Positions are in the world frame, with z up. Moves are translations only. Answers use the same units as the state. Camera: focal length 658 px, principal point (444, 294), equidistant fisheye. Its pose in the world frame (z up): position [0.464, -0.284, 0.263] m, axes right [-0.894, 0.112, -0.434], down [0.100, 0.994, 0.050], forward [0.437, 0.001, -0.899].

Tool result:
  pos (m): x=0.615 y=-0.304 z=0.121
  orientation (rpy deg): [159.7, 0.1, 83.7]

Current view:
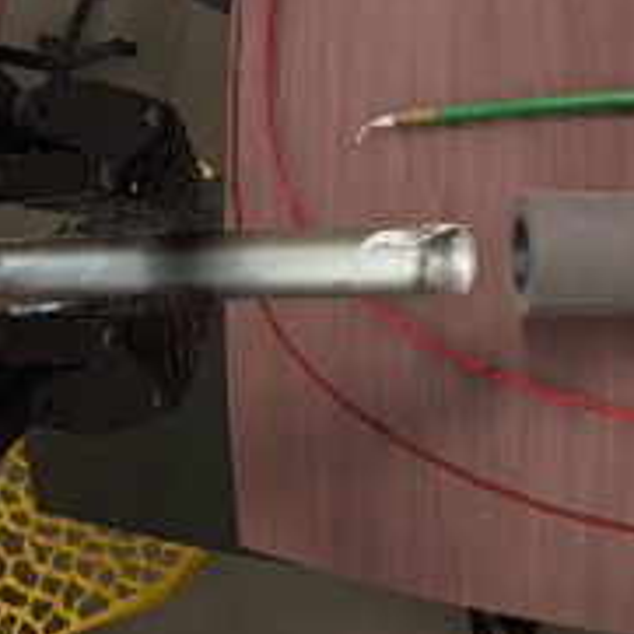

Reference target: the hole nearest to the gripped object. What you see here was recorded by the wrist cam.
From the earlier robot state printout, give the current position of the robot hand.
x=0.615 y=-0.304 z=0.121
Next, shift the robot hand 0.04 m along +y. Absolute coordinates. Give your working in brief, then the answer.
Now at x=0.615 y=-0.304 z=0.121
Move by x=0.000 y=0.040 z=0.000
x: 0.615 + 0.000 = 0.615
y: -0.304 + 0.040 = -0.264
z: 0.121 + 0.000 = 0.121
=> x=0.615 y=-0.264 z=0.121
